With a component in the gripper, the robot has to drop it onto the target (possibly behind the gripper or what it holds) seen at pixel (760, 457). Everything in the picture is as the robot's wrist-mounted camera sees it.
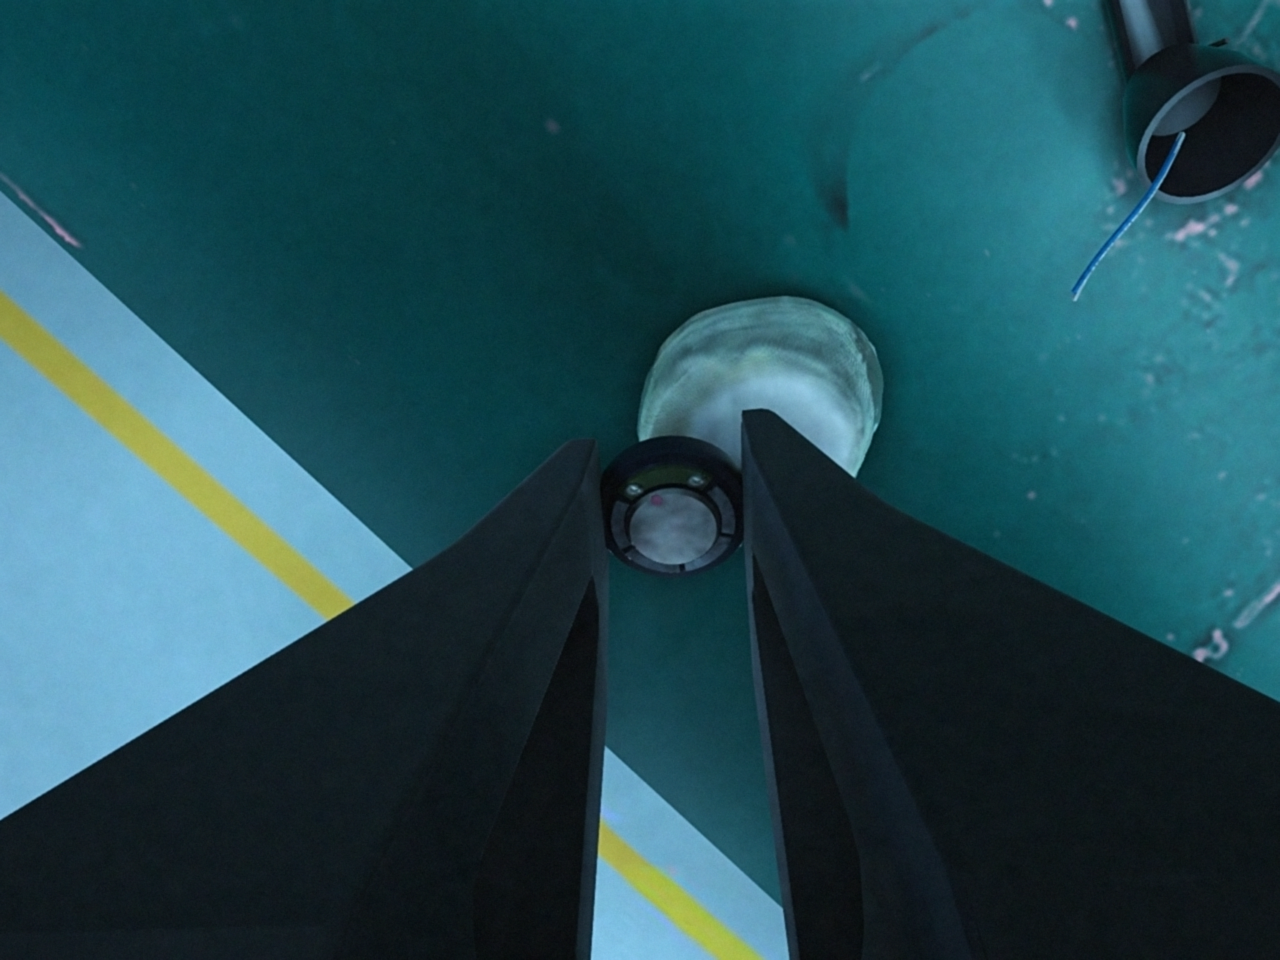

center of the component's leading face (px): x=672, y=501
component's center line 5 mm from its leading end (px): x=673, y=529
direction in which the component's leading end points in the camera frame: [0.02, -0.55, 0.83]
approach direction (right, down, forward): [0.03, -0.51, 0.86]
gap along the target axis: 0.0032 m
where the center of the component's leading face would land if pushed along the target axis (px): x=672, y=485
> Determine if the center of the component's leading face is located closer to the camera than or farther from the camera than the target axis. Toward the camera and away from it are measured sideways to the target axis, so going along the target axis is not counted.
farther
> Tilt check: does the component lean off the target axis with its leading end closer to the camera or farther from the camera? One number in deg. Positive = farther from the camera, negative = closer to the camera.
-3
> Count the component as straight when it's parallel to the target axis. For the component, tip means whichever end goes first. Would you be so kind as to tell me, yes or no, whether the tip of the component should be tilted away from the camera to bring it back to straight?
Yes
